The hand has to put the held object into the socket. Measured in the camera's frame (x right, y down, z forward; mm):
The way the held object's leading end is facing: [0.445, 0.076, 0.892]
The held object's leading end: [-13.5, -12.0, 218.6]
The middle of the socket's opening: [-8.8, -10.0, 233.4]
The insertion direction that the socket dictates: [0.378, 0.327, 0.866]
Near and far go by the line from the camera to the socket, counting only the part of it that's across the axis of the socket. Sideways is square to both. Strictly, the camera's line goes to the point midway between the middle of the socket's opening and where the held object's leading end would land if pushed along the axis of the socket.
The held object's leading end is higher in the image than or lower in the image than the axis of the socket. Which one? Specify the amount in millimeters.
1.5 mm lower
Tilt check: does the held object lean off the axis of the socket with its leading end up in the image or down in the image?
Up
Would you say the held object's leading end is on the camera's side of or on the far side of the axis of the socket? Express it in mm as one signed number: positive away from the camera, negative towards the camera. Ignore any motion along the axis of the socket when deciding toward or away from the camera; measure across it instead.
-3.3
